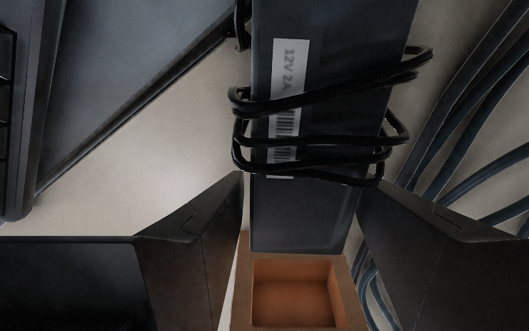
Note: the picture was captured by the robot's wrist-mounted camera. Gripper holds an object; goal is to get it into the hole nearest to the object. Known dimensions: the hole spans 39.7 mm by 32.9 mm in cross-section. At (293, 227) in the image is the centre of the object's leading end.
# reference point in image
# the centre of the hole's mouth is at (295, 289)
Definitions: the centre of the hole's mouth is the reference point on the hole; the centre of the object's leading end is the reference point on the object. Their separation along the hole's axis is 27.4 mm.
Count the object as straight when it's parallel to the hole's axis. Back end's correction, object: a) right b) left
b

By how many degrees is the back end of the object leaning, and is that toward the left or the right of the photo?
2°, toward the right.

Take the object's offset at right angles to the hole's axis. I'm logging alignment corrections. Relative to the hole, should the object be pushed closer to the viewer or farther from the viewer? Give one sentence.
It should be pushed closer to the viewer.

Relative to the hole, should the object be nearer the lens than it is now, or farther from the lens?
Nearer

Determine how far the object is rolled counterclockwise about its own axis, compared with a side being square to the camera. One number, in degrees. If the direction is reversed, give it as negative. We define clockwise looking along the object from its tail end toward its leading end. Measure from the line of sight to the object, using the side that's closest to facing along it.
+10

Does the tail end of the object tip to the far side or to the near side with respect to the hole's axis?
Near side

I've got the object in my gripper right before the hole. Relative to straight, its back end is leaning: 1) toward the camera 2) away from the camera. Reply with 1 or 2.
1
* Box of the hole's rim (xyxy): [250, 258, 349, 327]
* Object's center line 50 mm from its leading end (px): (307, 122)
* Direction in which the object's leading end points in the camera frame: [-0.04, 0.84, 0.54]
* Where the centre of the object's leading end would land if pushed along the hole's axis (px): (288, 268)
